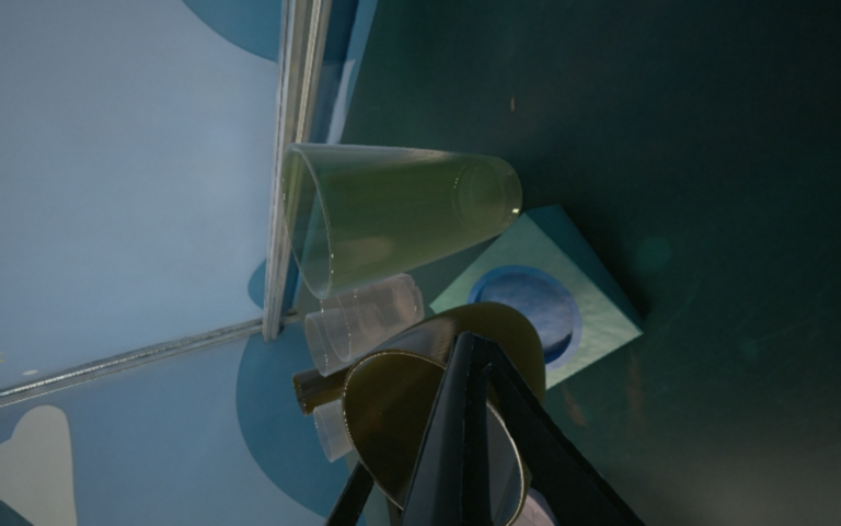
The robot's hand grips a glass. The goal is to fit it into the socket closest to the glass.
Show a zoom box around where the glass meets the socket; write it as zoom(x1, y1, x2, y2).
zoom(320, 206, 640, 526)
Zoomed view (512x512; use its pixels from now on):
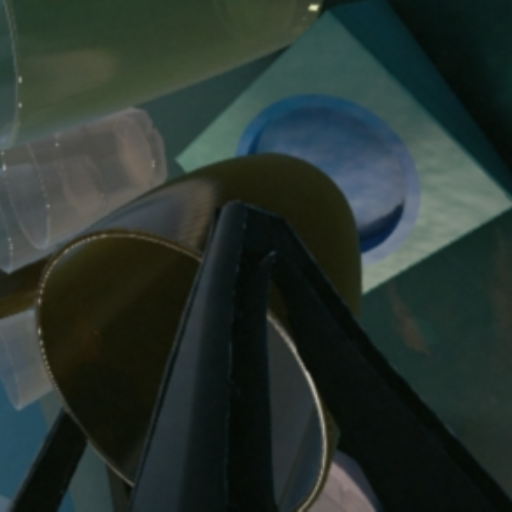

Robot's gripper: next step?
Shift the glass 4.5 mm right and 3.1 mm up in the image. Then push it straight in.

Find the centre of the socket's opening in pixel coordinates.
x=319, y=183

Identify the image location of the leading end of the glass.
x=282, y=219

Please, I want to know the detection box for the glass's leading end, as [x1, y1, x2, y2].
[217, 151, 357, 285]

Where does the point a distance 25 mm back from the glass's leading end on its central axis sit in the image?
x=254, y=256

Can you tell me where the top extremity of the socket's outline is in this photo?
x=325, y=107

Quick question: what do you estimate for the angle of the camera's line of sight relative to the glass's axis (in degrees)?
33

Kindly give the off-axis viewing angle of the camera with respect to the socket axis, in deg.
27

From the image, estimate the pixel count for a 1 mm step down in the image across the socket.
2.5

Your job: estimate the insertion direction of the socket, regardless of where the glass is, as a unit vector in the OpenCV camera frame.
[0.51, -0.23, 0.83]

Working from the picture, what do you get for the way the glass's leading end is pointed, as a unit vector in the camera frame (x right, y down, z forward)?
[0.51, -0.26, 0.82]

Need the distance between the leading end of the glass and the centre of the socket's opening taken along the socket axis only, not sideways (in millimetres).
27.0

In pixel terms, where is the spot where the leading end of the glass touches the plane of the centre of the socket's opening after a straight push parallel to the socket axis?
x=306, y=188
